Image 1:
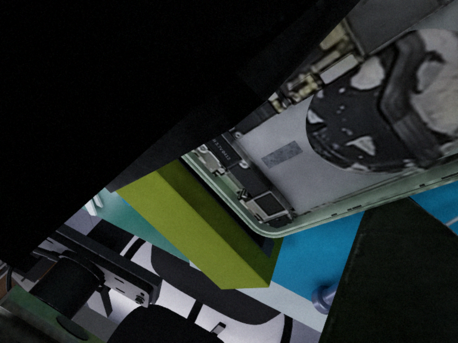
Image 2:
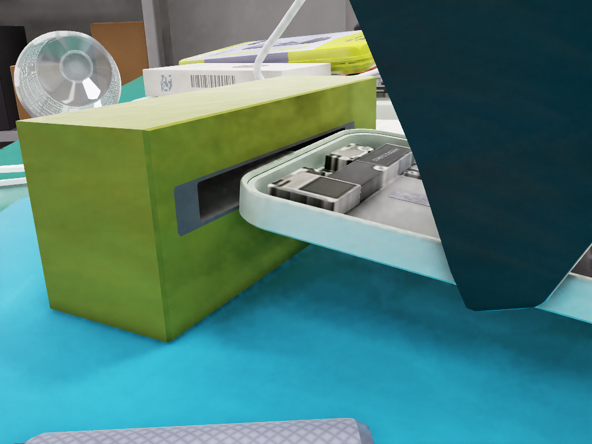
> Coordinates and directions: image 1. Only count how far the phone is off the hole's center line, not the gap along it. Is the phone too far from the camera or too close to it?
Too close to the camera, by 1.6 mm.

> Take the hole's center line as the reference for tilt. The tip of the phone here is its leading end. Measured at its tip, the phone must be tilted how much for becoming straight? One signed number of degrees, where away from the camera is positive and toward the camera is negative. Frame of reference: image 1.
+6°

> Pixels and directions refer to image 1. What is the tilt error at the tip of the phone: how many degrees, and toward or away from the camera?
6° toward the camera

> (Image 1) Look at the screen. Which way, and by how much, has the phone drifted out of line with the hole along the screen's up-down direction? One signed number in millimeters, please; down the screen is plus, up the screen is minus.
-1.7 mm

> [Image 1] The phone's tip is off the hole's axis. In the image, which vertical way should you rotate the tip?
Up
